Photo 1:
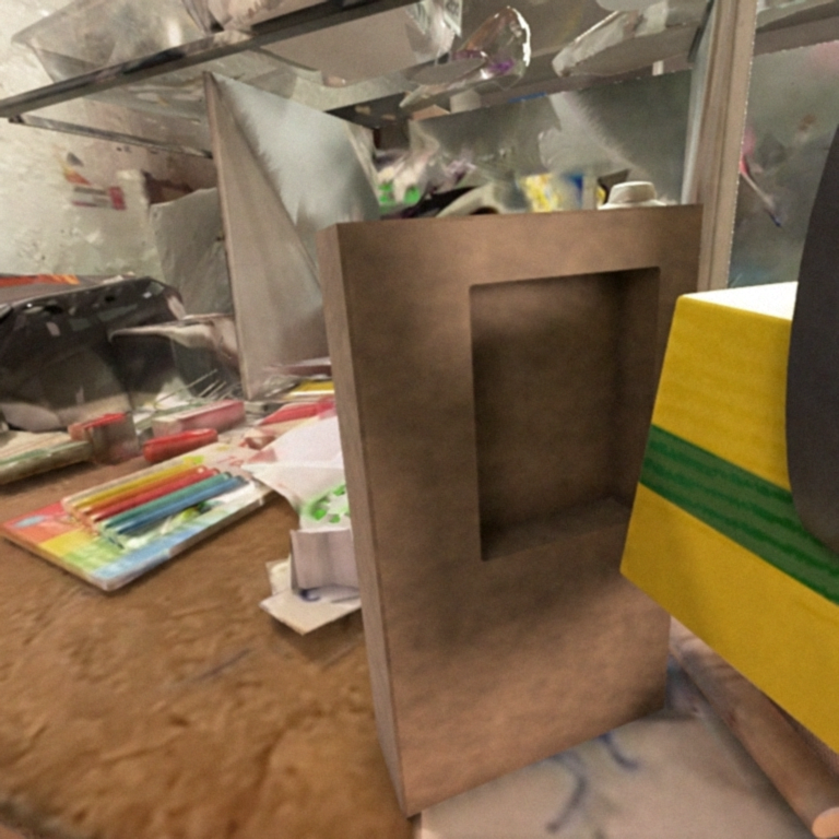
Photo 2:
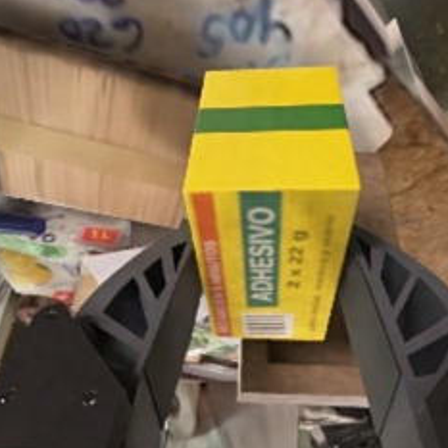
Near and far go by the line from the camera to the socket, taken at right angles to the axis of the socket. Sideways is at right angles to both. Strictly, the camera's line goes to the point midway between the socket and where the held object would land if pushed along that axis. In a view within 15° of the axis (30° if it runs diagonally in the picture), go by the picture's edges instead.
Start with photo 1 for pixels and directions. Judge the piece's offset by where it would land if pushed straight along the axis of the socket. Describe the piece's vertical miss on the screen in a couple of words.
Too far up

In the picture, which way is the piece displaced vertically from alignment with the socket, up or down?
Up

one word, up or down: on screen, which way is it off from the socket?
up

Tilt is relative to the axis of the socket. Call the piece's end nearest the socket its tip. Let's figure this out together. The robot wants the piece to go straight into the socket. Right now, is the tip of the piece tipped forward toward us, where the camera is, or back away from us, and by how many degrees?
Forward toward us, 10 degrees.

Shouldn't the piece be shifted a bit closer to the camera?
Yes

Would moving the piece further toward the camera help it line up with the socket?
Yes

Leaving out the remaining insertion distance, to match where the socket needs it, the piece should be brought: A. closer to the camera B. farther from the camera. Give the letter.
A

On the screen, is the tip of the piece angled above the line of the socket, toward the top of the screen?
Yes

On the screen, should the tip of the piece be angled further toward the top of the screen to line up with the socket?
No
